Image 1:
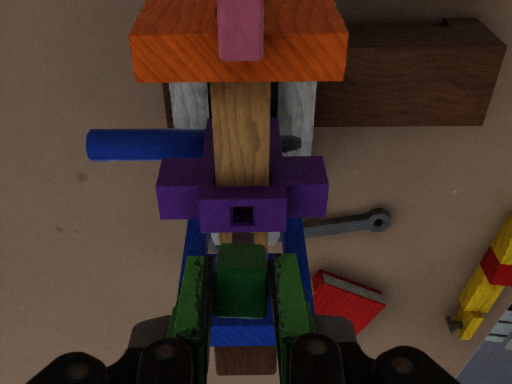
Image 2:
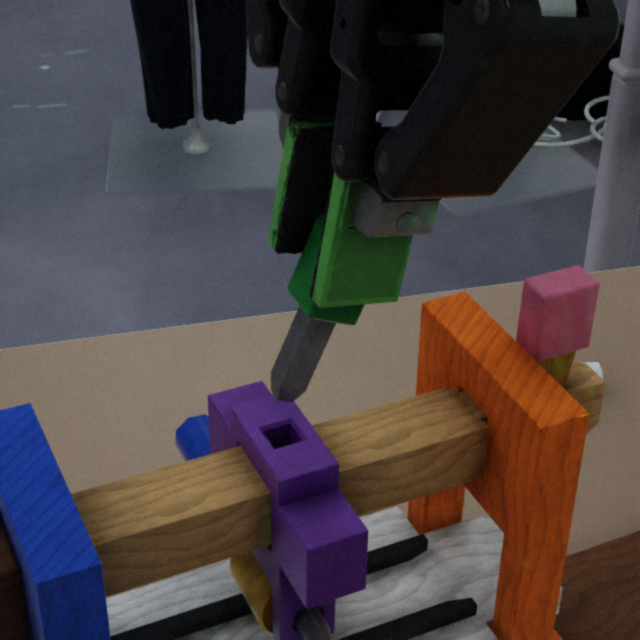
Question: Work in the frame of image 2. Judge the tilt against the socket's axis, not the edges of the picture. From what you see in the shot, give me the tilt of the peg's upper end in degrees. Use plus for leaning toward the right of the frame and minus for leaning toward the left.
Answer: 22°

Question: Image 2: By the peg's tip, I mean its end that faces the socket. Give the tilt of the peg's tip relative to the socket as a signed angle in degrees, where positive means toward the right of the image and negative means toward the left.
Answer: -22°

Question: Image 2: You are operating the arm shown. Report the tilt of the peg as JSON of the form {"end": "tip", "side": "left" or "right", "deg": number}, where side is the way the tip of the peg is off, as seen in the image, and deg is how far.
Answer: {"end": "tip", "side": "left", "deg": 22}

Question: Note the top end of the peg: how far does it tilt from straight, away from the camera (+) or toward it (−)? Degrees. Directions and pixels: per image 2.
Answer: 10°

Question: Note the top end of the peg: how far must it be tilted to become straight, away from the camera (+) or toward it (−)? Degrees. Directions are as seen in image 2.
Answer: -10°

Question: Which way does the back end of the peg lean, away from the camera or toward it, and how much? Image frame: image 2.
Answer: Away from the camera, 10 degrees.
